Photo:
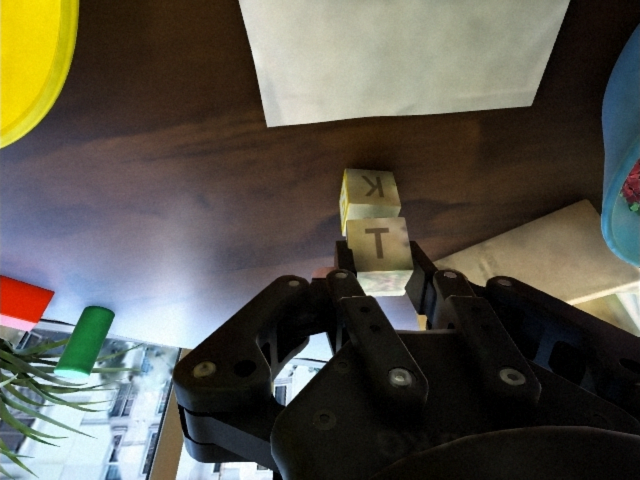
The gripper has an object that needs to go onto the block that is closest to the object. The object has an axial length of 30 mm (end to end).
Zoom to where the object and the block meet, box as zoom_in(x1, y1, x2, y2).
zoom_in(310, 190, 440, 320)
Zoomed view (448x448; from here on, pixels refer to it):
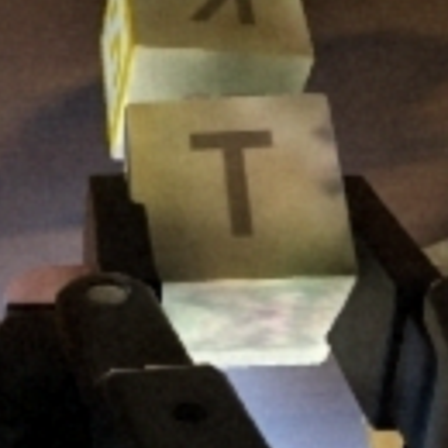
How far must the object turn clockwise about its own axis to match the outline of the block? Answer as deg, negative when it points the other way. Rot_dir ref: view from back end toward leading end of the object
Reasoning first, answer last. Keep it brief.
Across its leading end, its midline runs from [122, 155] to [313, 147]
Matched to the block, that would run from [123, 147] to [310, 154]
So it's rolled about 8° counterclockwise
Final answer: 8
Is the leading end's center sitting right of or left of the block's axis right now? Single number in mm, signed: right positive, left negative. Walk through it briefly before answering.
Leading end at [217, 151], block at [208, 112]
Gap along the axis ≈ 10.4 mm
Pushed straight on, it lands at [210, 102]
Its miss has a component of 3.9 px right
Scale that way ≈ 6.15 px/mm
Offset = 3.9 / 6.15 = 0.6 mm
Final answer: 0.6
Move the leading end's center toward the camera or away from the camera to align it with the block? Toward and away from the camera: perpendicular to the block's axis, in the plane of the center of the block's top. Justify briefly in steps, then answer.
Leading end at [217, 151], block at [208, 112]
Gap along the axis ≈ 10.4 mm
Pushed straight on, it lands at [210, 102]
Its miss has a component of 9.7 px toward the camera
Scale that way ≈ 3.98 px/mm
Offset = 9.7 / 3.98 = 2.4 mm
Final answer: Away
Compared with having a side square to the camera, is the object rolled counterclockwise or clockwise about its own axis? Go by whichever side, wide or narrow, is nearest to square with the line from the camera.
Clockwise
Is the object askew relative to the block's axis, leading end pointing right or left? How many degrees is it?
Right, 1 deg
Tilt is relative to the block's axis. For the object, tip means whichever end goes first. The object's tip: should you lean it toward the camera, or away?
away
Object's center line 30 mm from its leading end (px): [237, 324]
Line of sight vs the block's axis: 49 deg
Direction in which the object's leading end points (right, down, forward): [-0.01, -0.84, 0.54]
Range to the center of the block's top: 18.9 cm
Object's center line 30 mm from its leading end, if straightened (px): [240, 315]
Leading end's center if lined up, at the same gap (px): [214, 161]
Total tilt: 6 deg
